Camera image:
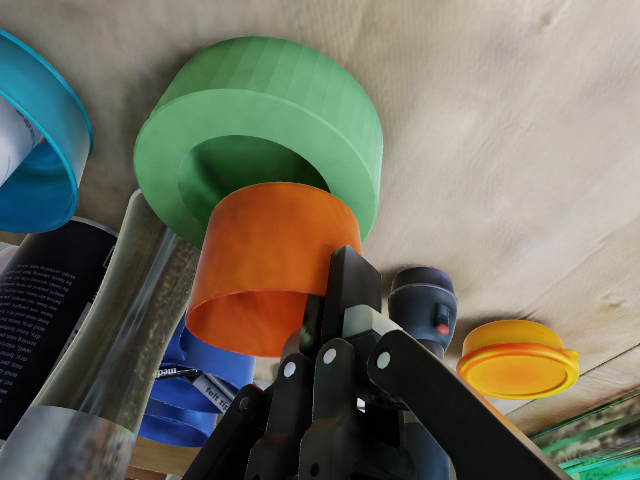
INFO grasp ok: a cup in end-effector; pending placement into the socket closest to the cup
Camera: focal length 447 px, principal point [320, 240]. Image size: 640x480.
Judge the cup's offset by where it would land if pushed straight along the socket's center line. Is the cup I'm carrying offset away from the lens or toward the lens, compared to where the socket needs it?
It's offset away from the lens.
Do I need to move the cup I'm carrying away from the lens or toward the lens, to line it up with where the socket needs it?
I need to move it toward the lens.
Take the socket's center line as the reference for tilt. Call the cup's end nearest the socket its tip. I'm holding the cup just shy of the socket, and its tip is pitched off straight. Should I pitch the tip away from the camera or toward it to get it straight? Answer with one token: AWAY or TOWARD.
AWAY
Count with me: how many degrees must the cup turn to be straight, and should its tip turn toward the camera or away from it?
6 degrees, away from the camera.
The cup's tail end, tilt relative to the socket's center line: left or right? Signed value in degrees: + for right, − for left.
10
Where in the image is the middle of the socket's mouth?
[255, 200]
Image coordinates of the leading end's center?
[284, 223]
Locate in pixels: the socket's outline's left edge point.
[177, 176]
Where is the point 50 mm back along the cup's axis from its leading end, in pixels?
[278, 328]
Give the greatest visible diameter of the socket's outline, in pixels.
161 px
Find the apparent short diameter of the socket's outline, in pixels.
108 px
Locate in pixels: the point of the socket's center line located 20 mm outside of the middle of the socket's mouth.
[243, 233]
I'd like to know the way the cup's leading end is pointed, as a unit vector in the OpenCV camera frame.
[0.01, -0.85, 0.53]
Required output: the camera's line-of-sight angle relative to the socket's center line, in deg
47°
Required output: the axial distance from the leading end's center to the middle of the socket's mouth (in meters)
0.0056 m
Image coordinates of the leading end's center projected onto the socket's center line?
[252, 209]
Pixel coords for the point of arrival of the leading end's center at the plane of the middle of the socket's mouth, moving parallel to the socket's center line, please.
[287, 214]
